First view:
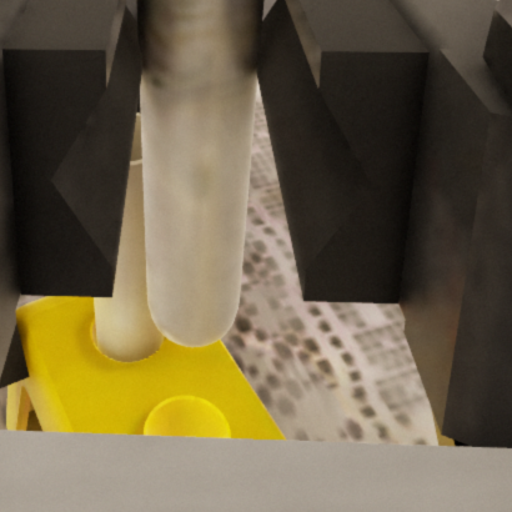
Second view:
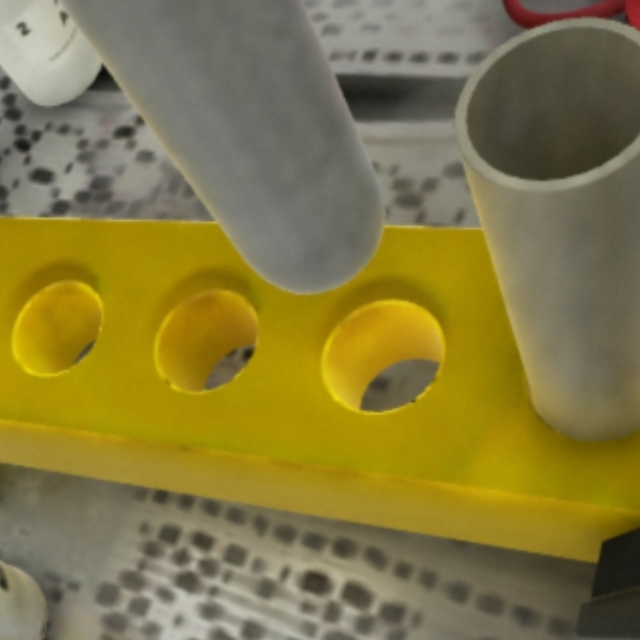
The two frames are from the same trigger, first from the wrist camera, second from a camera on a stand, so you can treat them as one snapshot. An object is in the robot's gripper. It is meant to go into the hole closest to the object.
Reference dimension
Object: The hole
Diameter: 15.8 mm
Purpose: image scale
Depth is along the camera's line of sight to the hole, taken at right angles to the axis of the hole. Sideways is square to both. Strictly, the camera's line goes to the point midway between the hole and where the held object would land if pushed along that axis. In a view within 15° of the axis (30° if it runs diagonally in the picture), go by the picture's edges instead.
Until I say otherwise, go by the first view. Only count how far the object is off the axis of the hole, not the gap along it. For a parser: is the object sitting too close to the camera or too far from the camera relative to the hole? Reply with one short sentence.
It is too far from the camera.
